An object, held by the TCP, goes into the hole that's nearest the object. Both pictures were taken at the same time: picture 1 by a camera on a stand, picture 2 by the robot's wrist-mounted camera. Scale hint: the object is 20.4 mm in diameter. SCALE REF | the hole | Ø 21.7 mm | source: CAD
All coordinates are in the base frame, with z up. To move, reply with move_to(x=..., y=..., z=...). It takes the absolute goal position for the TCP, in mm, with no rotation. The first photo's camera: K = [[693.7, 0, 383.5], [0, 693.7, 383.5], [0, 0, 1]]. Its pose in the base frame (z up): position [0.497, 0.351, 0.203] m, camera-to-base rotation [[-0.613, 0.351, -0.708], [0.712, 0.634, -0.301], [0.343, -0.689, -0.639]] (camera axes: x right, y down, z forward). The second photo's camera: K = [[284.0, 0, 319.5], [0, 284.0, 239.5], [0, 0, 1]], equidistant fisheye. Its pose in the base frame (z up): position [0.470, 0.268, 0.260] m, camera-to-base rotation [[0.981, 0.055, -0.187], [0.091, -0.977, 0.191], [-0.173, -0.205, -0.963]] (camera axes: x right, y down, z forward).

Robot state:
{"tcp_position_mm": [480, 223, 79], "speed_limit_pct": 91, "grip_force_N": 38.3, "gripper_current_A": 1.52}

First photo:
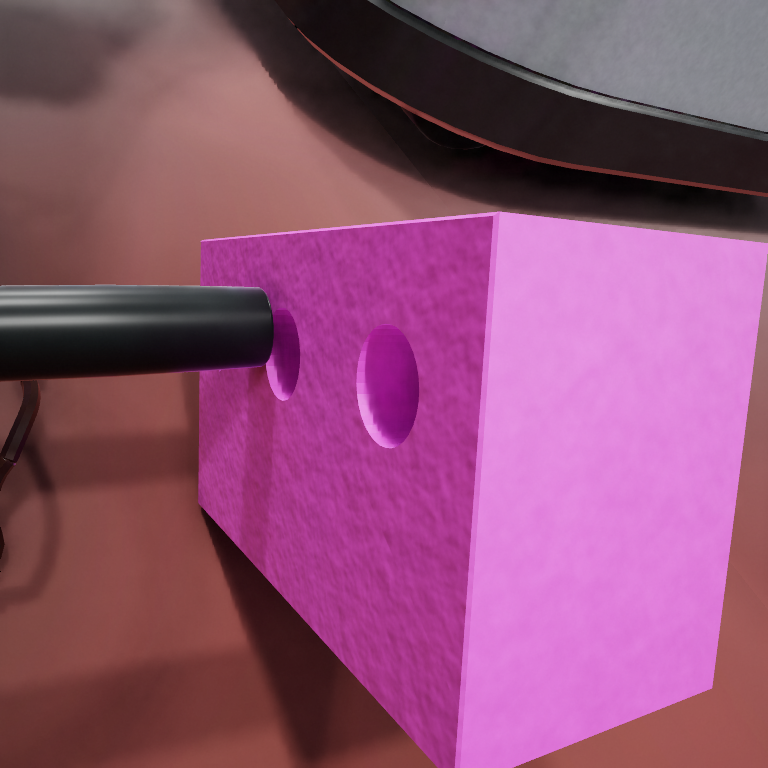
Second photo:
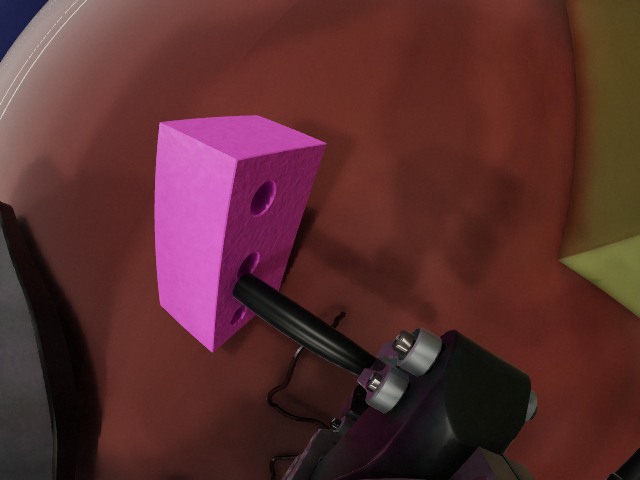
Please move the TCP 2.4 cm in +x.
move_to(x=504, y=223, z=79)
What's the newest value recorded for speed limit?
91%
